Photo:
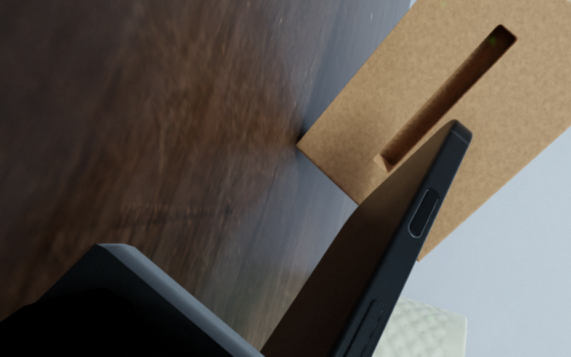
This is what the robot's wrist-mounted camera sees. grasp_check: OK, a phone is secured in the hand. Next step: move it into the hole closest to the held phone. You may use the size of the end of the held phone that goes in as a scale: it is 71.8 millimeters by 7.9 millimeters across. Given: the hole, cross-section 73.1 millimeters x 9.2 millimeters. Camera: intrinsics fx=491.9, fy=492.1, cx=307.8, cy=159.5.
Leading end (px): [408, 171]
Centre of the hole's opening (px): [440, 103]
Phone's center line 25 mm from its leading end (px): [385, 211]
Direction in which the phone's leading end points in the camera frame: [0.47, -0.54, 0.70]
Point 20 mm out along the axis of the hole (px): [435, 110]
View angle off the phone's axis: 40°
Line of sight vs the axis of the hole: 8°
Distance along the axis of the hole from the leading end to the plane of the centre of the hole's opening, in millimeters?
Hard to tell when looking along the axis: roughly 10 to 31 mm. A side view would help.
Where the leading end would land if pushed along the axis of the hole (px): [415, 159]
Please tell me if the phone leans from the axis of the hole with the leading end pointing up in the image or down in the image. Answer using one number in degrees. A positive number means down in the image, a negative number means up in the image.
-21
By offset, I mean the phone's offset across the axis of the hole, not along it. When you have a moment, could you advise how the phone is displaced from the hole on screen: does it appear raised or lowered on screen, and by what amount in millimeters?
Lowered, 23.7 mm
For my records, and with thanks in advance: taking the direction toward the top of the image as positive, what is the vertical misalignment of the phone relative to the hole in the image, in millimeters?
-23.7 mm
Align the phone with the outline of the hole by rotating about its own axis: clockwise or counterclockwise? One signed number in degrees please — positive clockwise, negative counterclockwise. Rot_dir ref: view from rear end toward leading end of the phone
0
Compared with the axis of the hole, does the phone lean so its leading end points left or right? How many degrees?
10° right
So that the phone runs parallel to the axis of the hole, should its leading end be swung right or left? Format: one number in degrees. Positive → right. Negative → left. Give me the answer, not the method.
-10
